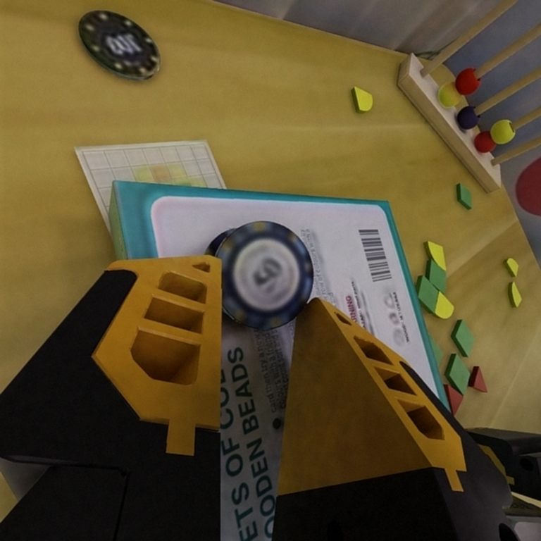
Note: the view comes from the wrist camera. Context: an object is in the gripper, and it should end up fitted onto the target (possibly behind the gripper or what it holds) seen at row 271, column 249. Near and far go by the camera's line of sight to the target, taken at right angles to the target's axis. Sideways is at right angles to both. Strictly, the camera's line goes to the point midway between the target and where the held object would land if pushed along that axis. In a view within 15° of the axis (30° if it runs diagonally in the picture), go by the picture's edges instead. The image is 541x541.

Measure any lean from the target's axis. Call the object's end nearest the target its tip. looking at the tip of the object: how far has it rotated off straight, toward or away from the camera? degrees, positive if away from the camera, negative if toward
+12°

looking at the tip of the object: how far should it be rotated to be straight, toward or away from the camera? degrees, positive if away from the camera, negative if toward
-12°

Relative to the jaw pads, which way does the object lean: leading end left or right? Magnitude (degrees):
Can't tell exactly from this view: somewhere between 23° left and 6° right. A closer look or another angle would help.

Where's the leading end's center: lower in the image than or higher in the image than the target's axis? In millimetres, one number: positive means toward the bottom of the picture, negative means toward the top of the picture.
3.7

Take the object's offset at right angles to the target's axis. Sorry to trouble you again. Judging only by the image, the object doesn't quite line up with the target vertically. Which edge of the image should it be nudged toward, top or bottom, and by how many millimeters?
Top, 3.7 mm

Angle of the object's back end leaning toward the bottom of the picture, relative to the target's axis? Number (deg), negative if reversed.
6

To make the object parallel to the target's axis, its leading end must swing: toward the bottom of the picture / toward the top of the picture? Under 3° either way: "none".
Down

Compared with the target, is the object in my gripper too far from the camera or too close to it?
It's too close to the camera.

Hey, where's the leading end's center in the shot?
(264,275)

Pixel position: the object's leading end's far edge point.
(306,256)

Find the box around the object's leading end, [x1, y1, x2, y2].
[211, 222, 309, 328]

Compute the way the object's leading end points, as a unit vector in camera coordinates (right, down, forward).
[-0.39, 0.05, 0.92]

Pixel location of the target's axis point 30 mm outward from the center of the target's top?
(290,251)

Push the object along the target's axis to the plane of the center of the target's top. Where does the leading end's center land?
(246,282)

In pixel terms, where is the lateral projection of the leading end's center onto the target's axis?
(266,263)
